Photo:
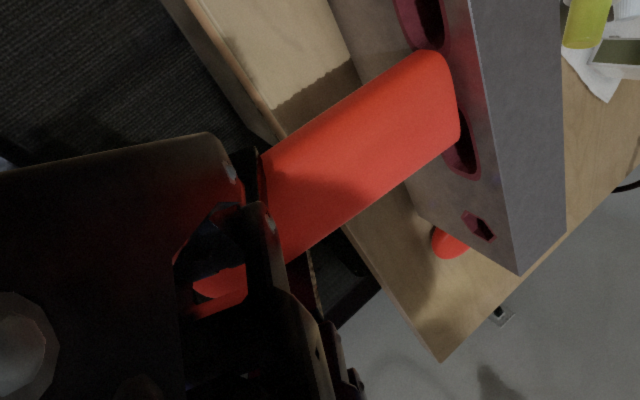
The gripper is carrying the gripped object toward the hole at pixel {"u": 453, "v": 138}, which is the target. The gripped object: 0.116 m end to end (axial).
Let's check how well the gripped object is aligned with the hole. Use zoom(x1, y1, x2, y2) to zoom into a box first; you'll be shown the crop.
zoom(140, 0, 490, 350)
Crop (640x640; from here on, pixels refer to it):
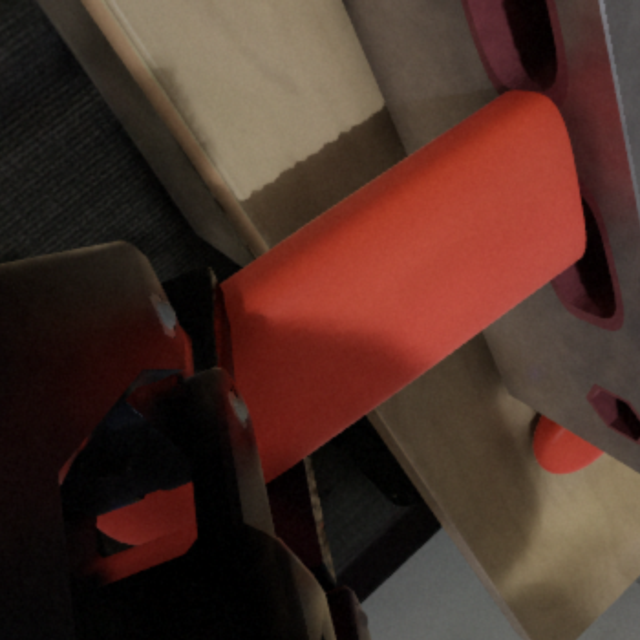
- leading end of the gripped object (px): (545,179)
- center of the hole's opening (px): (573,253)
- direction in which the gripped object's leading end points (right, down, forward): [0.81, -0.57, 0.16]
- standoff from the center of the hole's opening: 4 mm
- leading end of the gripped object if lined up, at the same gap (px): (560,264)
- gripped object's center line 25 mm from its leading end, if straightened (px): (460,249)
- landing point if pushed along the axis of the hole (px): (559,167)
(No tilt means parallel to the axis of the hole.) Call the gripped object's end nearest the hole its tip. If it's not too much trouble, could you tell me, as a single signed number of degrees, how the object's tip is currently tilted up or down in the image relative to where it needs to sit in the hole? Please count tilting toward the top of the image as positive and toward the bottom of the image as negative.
-4°
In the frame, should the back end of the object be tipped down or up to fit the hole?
down
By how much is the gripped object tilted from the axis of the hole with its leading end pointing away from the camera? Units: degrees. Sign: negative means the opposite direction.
1
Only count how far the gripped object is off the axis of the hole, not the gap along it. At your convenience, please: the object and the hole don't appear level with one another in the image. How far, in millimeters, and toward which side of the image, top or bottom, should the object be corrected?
Toward the bottom, 17 mm
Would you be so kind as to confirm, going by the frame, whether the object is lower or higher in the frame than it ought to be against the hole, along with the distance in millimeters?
Higher, 17 mm
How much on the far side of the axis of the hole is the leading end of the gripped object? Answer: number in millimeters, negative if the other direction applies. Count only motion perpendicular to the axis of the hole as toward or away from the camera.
-18
